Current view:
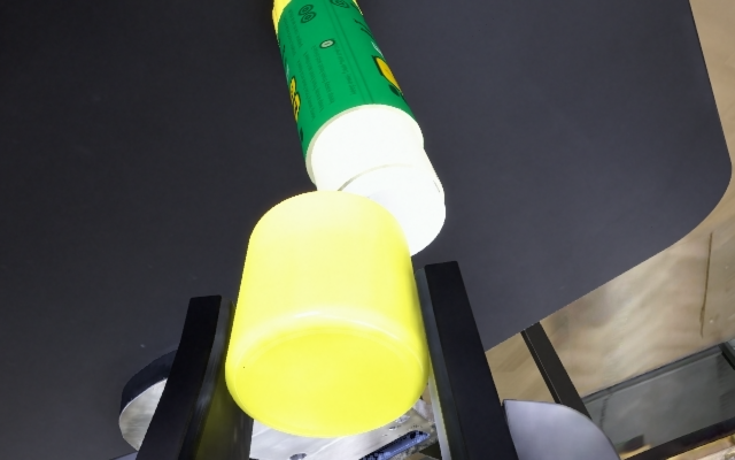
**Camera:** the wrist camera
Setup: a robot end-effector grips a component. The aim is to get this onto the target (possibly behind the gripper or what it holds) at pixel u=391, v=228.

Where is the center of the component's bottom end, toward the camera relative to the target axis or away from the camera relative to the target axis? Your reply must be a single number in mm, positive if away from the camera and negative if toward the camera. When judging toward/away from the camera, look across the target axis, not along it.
-6.1
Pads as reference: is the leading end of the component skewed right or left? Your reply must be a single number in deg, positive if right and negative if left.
1
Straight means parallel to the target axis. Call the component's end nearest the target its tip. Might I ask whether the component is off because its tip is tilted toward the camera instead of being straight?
No
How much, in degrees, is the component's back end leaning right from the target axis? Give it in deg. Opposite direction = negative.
-8
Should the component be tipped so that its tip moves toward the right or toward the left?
Its tip should move toward the left.
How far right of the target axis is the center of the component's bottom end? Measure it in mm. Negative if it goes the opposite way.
-13.7
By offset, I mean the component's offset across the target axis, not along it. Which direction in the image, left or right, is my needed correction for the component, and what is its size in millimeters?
Right, 13.7 mm
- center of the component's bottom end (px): [329, 256]
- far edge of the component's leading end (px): [346, 310]
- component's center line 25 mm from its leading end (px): [328, 363]
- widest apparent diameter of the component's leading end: 160 px
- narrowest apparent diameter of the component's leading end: 122 px
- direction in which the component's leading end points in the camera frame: [-0.06, -0.61, 0.79]
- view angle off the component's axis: 41°
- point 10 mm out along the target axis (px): [403, 263]
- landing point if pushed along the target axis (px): [322, 227]
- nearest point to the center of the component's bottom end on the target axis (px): [401, 255]
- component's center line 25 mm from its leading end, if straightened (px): [356, 373]
